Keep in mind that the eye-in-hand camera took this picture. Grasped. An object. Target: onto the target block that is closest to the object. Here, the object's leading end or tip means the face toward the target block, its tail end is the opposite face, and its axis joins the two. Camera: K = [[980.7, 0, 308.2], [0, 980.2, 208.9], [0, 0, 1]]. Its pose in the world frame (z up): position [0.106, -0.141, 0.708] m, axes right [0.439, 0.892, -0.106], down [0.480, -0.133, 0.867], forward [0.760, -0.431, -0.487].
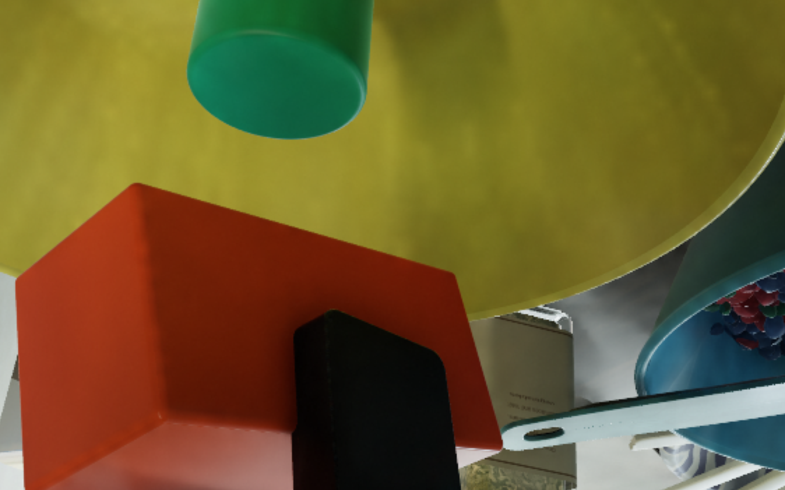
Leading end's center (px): [250, 271]
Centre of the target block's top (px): [275, 91]
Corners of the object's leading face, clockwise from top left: [10, 277], [132, 173], [456, 265], [329, 336]
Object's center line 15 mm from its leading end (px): [266, 368]
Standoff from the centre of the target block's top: 29.4 mm
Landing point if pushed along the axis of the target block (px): [275, 104]

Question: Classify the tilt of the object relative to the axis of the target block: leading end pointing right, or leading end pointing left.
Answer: Left

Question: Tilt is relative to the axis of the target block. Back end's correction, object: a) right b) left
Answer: b

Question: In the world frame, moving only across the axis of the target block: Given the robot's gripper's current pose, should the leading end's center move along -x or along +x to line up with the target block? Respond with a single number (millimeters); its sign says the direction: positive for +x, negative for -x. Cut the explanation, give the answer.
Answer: -3.2

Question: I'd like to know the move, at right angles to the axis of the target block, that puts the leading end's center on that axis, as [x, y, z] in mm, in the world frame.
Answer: [-3.2, 1.6, 0.0]

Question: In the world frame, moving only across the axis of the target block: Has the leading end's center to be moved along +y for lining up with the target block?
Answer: Yes

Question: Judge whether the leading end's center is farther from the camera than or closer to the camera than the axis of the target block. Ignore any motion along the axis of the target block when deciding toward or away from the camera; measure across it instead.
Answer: Farther

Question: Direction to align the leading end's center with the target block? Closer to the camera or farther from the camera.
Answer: Closer

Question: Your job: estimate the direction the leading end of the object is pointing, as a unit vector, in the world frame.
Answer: [-0.13, -0.24, -0.96]

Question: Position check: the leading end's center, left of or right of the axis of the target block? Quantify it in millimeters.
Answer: 0.4 mm right
